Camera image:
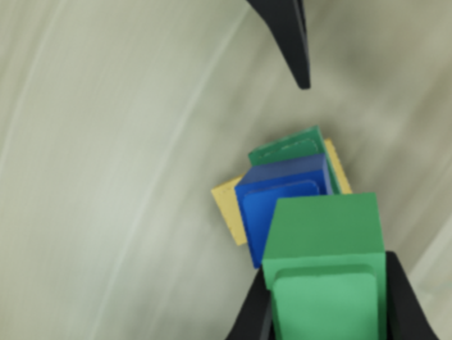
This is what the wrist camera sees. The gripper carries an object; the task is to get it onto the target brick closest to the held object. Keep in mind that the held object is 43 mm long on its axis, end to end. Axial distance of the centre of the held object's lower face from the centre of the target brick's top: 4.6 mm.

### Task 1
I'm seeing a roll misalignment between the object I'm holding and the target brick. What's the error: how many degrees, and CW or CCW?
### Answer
6° CW
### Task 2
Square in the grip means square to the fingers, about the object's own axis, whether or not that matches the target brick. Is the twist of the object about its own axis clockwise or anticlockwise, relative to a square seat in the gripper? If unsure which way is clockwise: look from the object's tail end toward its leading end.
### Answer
Anticlockwise
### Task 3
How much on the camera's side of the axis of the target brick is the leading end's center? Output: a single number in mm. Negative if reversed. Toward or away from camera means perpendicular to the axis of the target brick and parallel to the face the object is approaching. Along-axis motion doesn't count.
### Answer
-0.3
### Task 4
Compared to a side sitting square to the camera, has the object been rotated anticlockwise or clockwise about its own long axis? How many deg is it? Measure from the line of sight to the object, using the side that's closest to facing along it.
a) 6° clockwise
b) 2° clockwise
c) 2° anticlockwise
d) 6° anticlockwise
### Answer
d
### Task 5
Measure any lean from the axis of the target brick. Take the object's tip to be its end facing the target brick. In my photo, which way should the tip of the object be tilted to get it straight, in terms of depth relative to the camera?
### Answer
Away from the camera
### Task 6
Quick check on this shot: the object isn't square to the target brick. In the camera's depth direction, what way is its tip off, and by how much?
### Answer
Toward the camera, 10°
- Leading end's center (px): [329, 237]
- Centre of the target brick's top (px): [285, 225]
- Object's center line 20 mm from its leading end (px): [328, 269]
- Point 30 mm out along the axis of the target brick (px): [276, 256]
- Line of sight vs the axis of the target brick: 18°
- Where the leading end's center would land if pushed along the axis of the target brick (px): [329, 232]
